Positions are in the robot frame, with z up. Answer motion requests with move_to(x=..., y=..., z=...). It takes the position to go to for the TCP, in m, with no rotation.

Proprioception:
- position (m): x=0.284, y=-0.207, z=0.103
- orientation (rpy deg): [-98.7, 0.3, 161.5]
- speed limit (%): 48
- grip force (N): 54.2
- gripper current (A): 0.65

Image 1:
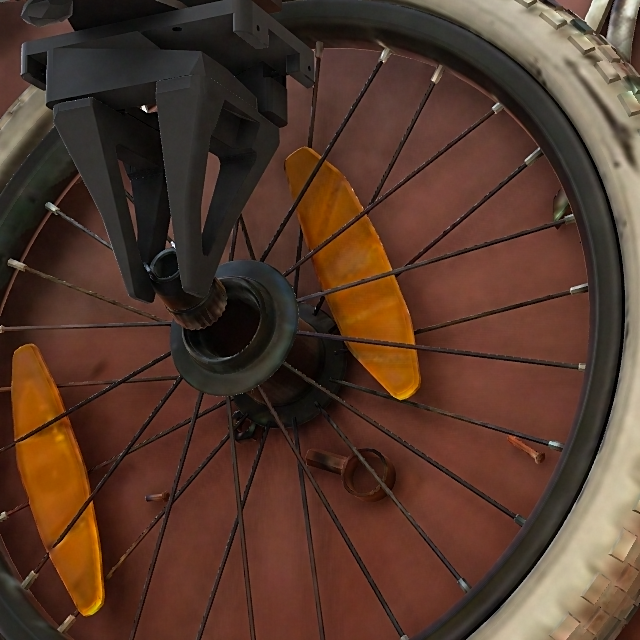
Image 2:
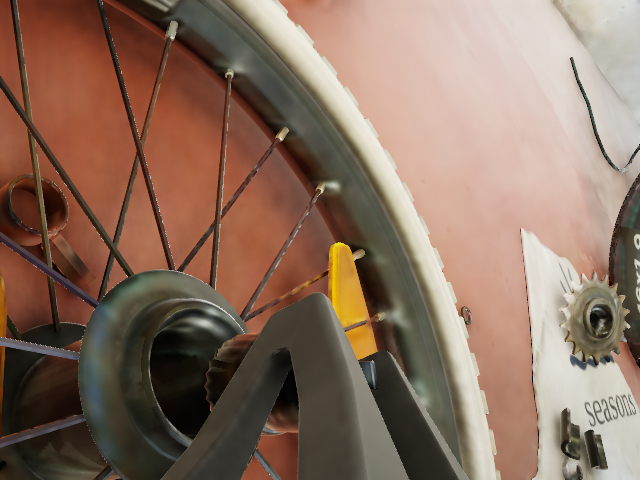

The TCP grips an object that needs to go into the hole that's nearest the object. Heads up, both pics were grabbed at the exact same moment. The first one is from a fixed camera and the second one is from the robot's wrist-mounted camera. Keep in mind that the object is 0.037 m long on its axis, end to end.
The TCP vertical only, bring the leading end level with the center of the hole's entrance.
move_to(x=0.284, y=-0.207, z=0.095)

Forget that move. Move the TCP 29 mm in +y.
move_to(x=0.284, y=-0.178, z=0.103)
